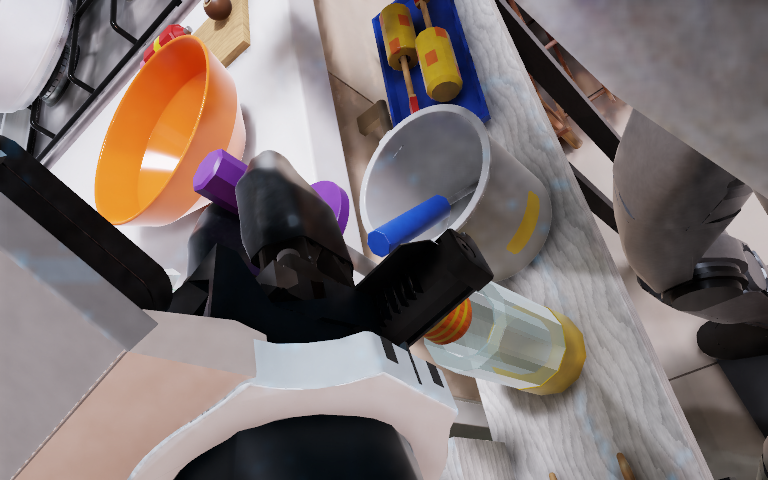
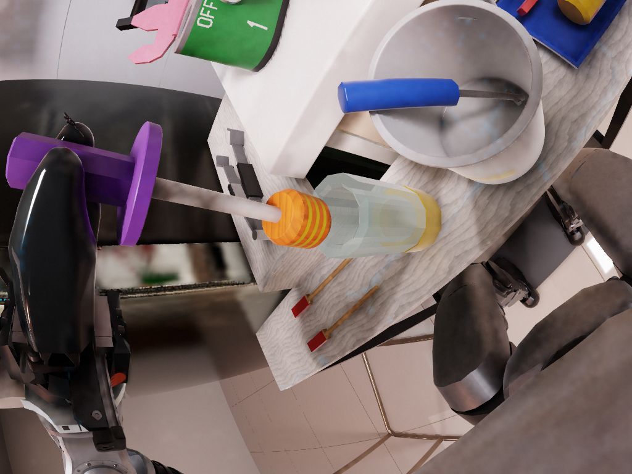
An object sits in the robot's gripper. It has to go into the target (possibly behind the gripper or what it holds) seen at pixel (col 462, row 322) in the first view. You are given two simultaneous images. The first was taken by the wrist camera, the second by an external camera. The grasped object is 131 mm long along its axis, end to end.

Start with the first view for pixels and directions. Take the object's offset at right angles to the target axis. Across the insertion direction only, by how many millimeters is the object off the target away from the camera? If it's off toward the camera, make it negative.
-5 mm
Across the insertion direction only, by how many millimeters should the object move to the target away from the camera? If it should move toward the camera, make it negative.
+5 mm
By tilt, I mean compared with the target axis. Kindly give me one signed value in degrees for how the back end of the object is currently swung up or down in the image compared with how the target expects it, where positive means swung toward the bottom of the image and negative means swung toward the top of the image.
-8°
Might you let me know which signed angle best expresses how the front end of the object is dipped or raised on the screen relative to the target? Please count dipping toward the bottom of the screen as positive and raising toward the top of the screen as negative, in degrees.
+8°
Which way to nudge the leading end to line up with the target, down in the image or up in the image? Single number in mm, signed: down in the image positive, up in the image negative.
-1
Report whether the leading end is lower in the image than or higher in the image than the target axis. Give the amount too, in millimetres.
1 mm lower
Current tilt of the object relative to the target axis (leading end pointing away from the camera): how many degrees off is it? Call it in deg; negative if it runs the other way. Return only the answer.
-8
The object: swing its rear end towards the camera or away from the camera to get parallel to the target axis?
towards
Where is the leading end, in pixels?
[453, 320]
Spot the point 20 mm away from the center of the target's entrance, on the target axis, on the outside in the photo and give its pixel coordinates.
[437, 313]
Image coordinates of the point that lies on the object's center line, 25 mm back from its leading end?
[417, 298]
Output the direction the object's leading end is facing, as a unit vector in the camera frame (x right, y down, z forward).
[0.68, 0.45, 0.58]
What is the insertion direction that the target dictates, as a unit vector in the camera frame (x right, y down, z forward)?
[0.64, 0.30, 0.70]
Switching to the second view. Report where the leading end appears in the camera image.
[315, 224]
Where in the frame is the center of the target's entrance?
[334, 215]
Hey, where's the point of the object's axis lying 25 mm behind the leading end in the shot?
[278, 215]
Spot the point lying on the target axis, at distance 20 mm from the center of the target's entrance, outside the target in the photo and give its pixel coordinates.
[305, 214]
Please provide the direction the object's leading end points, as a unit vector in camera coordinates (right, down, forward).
[0.65, 0.12, 0.75]
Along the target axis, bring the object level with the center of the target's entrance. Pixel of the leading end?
[334, 224]
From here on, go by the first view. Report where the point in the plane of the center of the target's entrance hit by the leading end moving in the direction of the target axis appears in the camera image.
[469, 326]
